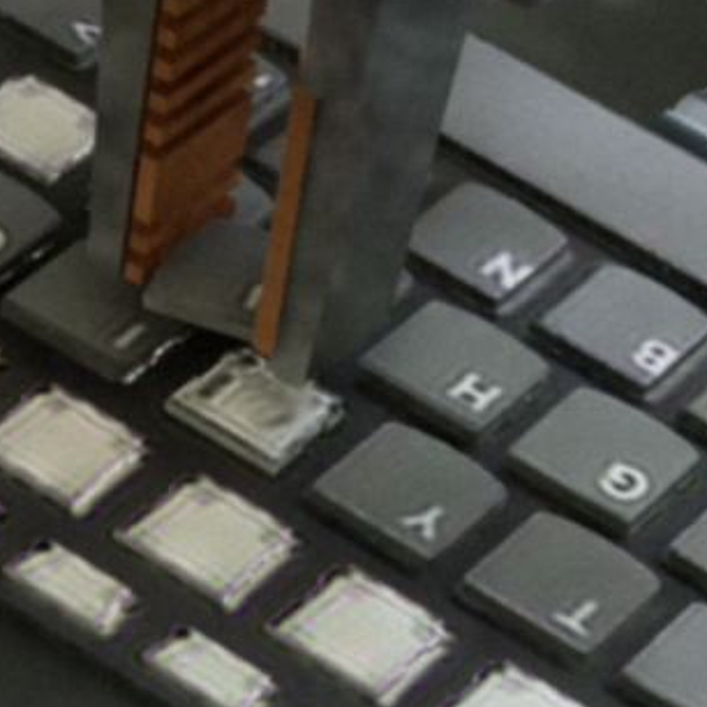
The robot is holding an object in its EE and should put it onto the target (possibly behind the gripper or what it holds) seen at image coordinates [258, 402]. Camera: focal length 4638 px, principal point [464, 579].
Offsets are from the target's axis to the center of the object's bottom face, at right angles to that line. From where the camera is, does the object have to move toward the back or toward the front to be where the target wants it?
front
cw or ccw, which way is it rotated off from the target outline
ccw
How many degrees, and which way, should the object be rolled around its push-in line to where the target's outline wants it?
18° clockwise.
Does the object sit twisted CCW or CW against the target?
It sits twisted 18° CCW.
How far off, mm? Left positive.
4 mm
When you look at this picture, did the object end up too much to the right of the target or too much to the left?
left
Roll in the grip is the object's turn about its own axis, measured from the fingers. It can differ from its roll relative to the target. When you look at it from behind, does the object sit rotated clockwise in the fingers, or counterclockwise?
counterclockwise
